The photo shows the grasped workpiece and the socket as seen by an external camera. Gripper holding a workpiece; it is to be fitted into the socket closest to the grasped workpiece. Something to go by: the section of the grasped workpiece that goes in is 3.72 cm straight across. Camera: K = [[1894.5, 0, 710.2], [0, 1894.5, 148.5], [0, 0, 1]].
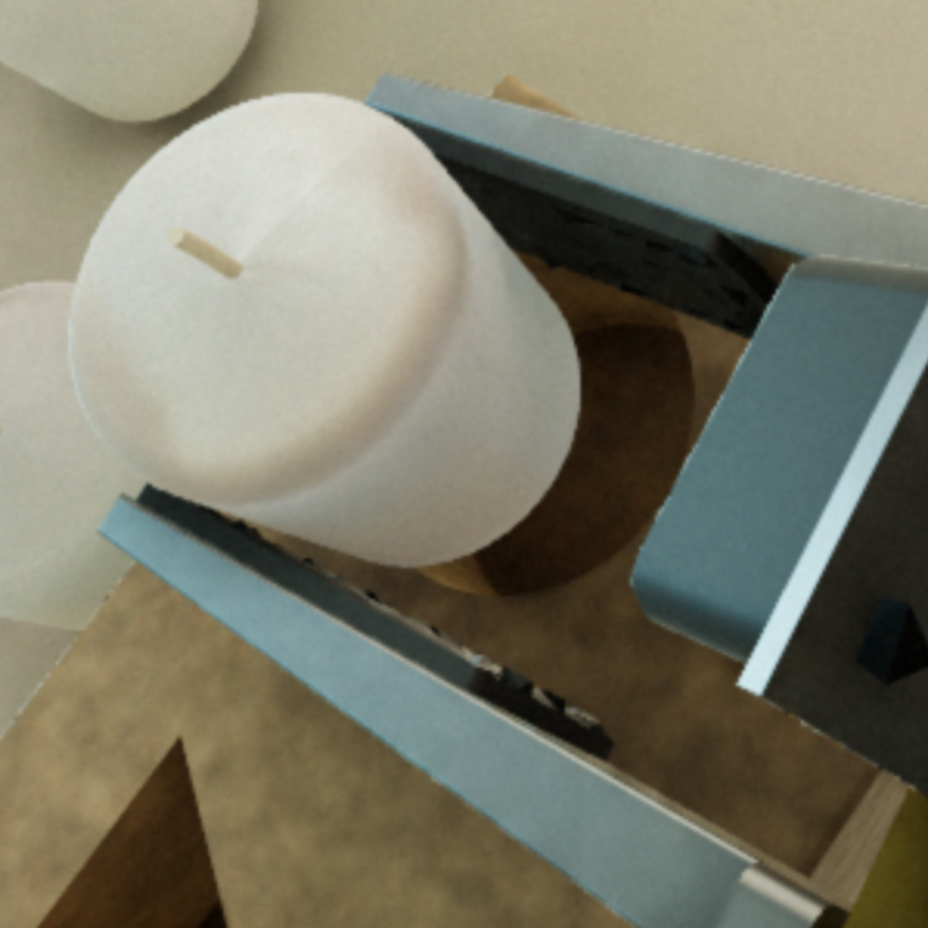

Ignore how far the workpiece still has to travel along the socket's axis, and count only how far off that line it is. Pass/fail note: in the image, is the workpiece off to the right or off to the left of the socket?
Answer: Off to the left

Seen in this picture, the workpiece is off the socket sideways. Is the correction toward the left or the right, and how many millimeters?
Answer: Toward the right, 9 mm

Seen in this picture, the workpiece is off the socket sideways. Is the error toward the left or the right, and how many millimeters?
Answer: Toward the left, 9 mm
